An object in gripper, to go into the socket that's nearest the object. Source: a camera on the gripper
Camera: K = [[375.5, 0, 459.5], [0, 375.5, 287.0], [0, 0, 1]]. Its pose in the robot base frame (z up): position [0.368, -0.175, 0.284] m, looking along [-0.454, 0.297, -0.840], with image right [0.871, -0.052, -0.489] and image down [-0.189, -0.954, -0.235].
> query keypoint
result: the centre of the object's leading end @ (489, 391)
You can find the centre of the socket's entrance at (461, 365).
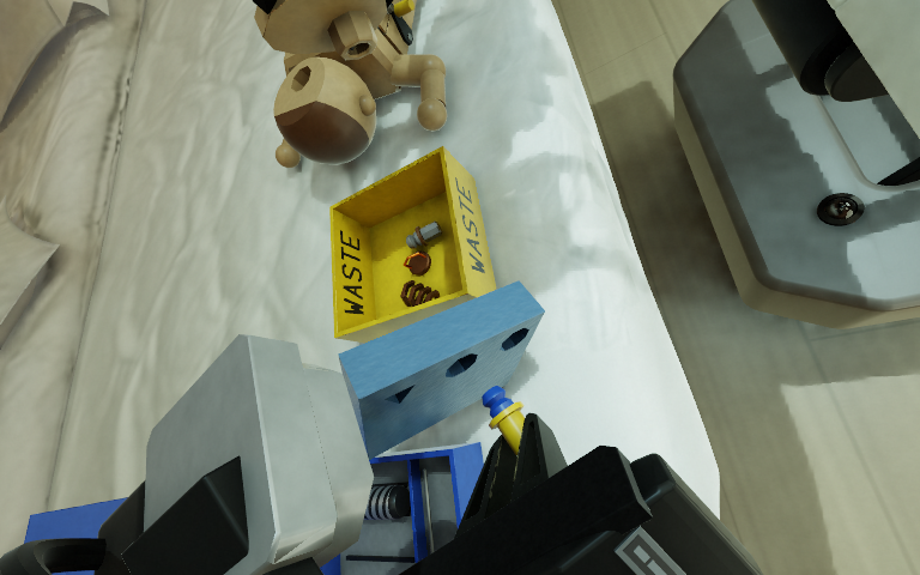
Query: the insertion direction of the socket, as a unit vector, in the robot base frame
[-0.55, 0.84, 0.00]

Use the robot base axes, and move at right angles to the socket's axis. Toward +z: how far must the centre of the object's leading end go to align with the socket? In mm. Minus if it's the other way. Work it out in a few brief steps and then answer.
Move to the right ≈ -5.0 mm, along [0.78, 0.51, -0.36]
Move further from the camera ≈ 1.0 mm, along [-0.30, -0.20, -0.93]
z: -5.0 × -0.36 + 1.0 × -0.93 = 0.9 mm
Answer: 0.9

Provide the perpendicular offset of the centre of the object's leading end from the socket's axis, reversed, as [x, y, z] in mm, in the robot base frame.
[-4.2, -2.7, 0.9]

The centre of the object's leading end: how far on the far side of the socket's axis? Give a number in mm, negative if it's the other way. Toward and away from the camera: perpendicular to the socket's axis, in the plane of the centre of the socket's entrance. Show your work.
Leading end at (489, 391), socket at (461, 365)
Gap along the axis ≈ 20.8 mm
Pushed straight in, it lands at (468, 360)
Its miss has a component of 0.6 px nearer to the camera
Scale that way ≈ 0.63 px/mm
Offset = 0.6 / 0.63 = 1.0 mm
Answer: -1.0

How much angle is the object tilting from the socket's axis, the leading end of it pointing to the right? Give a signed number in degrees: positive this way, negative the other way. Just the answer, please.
-1

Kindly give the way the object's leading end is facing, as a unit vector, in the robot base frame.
[-0.54, 0.84, 0.05]

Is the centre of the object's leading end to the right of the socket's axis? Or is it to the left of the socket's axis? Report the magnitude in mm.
right, 5.0 mm

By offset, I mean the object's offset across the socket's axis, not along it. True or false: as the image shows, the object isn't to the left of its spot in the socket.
True

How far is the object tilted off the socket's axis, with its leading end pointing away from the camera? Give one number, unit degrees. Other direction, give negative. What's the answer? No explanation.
-3

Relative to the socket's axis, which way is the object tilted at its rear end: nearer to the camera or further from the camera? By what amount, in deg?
further, 3°

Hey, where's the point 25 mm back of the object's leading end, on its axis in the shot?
(519, 433)

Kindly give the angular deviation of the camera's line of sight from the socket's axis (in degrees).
70°

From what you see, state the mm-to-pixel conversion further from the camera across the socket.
0.6

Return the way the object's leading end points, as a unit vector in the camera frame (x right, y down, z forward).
[-0.54, -0.71, 0.45]

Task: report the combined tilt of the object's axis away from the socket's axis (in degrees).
3°
